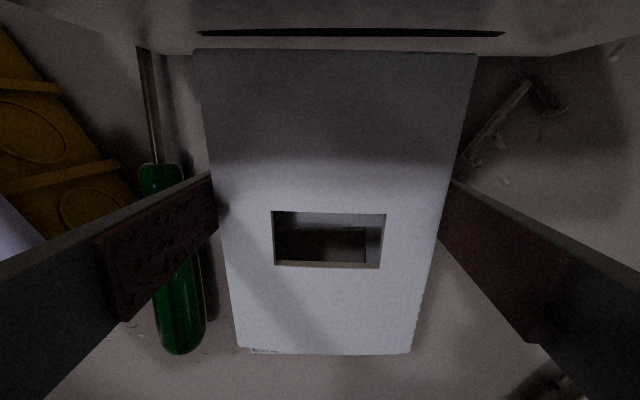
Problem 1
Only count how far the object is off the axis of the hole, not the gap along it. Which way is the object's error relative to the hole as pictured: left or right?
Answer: Left

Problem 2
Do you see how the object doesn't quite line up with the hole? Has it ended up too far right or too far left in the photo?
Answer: It's ended up too far left.

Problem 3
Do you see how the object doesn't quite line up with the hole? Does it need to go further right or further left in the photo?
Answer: It needs to go further right.

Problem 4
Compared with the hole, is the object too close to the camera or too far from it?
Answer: Too far

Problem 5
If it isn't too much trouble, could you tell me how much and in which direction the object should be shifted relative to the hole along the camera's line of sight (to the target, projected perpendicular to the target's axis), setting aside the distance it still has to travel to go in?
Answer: 2.2 mm toward the camera

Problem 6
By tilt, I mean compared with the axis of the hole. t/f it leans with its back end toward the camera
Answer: false

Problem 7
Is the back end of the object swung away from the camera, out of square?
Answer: Yes
